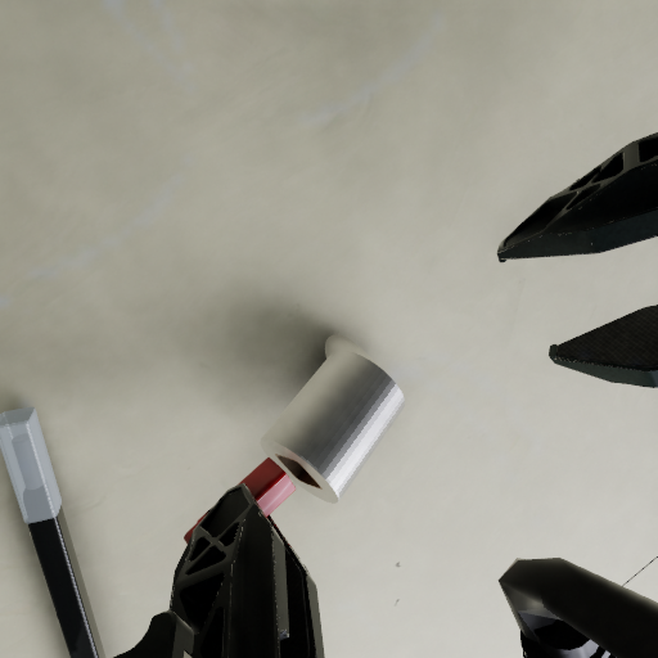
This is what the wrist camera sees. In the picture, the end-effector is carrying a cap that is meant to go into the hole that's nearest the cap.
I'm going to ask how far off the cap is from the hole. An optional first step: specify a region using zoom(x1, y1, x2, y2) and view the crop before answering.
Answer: zoom(210, 410, 340, 540)
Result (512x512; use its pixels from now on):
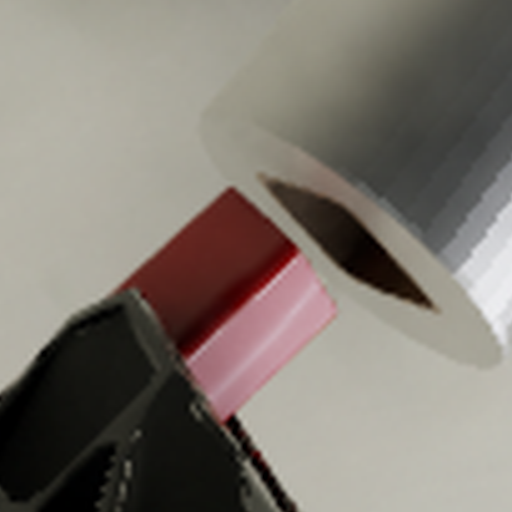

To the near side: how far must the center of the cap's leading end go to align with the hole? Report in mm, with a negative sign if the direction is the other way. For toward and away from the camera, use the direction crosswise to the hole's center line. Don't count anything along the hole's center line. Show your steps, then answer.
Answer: Leading end at (284, 247), hole at (346, 242)
Gap along the axis ≈ 4.8 mm
Pushed straight in, it lands at (319, 202)
Its miss has a component of 14.4 px to the near side
Scale that way ≈ 2.78 px/mm
Offset = 14.4 / 2.78 = 5.2 mm
Answer: -5.2

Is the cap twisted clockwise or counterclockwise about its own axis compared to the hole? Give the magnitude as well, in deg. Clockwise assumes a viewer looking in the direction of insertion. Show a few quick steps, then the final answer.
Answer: Across its leading end, its midline runs from (249, 214) to (321, 282)
Matched to the hole, that would run from (257, 227) to (312, 269)
So it's rolled about 17° clockwise
Answer: 17° clockwise

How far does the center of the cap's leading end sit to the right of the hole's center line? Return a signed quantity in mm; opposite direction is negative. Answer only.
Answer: -3.9

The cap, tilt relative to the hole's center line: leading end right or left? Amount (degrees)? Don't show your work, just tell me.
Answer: 10° right

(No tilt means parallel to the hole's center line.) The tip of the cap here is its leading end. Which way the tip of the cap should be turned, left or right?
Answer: It should be turned to the left.

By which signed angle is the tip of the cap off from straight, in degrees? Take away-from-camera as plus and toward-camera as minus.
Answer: -5°

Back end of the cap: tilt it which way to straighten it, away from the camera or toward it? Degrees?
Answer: Toward the camera, 5°

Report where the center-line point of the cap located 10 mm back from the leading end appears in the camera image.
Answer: (192, 333)

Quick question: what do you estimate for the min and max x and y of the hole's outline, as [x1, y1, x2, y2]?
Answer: [252, 173, 443, 314]

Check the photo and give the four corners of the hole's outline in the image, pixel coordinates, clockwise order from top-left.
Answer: (252, 173), (345, 204), (443, 314), (347, 277)

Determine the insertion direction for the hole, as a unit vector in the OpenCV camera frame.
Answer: [0.58, -0.68, 0.45]

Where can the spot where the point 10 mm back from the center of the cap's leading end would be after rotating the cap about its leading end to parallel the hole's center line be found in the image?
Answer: (208, 347)

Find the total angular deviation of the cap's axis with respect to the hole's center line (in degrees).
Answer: 11
